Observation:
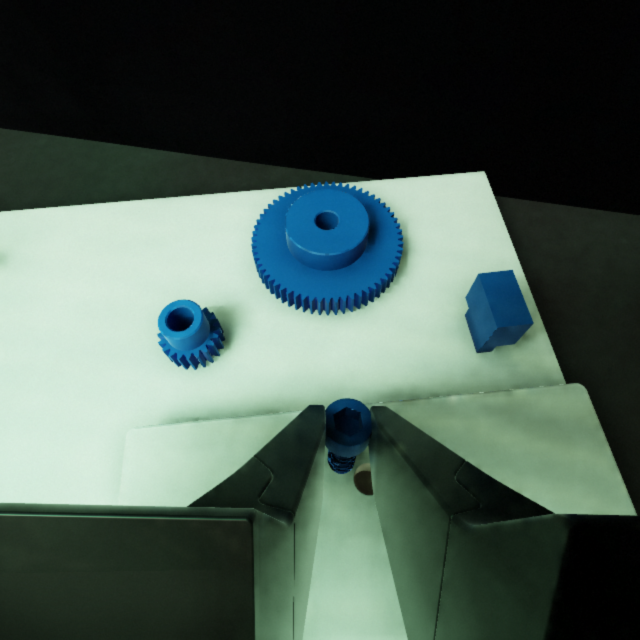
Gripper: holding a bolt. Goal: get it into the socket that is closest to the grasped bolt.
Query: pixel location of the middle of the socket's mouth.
(369, 478)

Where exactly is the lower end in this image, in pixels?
(341, 460)

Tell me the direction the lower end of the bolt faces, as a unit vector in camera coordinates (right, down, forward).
[-0.02, 0.60, 0.80]

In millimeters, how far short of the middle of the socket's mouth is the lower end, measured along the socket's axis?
Hard to tell from nearly end-on: probably 1 to 16 mm. A look from the side would help.

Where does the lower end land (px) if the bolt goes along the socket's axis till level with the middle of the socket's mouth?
(340, 462)

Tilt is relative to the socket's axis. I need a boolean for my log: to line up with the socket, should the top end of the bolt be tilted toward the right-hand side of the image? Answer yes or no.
no

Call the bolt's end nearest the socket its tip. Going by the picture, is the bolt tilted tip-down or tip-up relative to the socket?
tip-down

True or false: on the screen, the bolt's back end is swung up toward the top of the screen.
True

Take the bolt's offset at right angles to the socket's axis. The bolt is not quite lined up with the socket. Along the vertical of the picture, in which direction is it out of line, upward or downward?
Upward

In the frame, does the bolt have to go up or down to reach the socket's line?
It has to go down in the frame.
